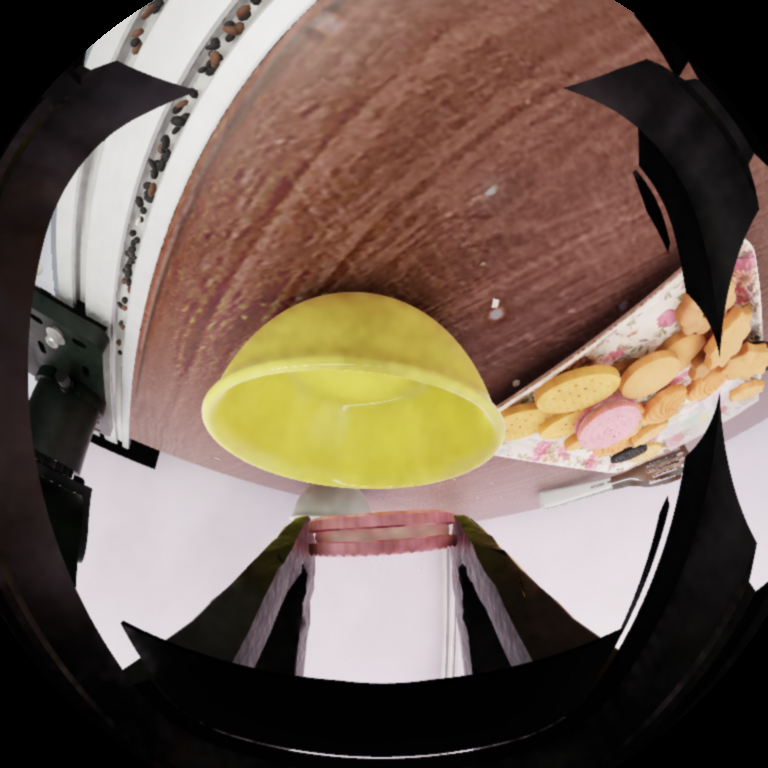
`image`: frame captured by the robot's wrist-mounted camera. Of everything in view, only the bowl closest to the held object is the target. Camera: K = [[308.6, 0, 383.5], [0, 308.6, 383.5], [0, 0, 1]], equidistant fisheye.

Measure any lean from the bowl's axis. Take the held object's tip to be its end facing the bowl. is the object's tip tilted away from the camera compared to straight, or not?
no

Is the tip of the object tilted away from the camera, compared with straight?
No

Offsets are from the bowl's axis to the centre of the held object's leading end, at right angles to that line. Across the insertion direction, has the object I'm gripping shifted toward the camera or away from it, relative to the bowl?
It has shifted toward the camera.

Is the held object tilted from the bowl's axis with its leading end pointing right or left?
Left

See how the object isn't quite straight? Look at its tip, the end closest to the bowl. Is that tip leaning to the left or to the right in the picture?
Left
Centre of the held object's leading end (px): (381, 519)
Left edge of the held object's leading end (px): (309, 521)
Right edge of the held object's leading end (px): (450, 513)
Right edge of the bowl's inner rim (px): (487, 457)
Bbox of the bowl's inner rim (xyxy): [208, 371, 497, 488]
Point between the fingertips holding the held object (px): (382, 531)
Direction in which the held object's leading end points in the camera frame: [-0.07, -0.86, 0.50]
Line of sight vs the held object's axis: 85 degrees
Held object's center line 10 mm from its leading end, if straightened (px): (380, 549)
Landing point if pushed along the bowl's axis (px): (382, 445)
